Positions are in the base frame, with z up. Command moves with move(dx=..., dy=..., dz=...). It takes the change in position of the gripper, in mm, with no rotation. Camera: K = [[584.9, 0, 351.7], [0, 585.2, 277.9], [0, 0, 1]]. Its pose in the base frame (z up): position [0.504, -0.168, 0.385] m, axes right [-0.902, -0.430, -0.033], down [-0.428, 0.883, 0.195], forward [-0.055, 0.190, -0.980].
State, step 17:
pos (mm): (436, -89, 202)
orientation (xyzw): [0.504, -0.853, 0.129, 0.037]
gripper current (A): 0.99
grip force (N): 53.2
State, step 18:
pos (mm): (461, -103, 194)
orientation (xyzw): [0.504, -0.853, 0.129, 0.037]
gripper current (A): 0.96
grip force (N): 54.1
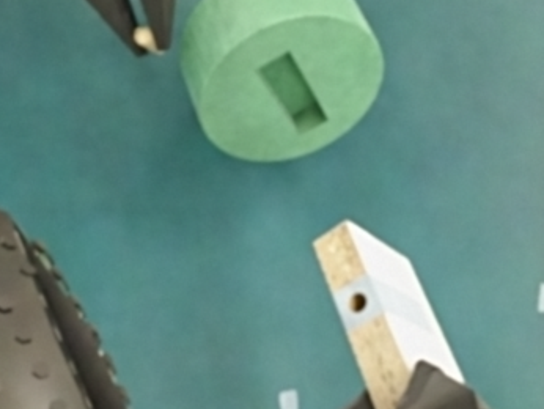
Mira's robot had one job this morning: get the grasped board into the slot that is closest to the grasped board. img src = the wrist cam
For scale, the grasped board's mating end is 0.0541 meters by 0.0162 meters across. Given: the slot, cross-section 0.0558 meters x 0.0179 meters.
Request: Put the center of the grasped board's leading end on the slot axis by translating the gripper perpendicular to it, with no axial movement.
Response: move(dx=0, dy=-1, dz=1)
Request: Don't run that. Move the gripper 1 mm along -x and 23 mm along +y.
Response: move(dx=-1, dy=23, dz=0)
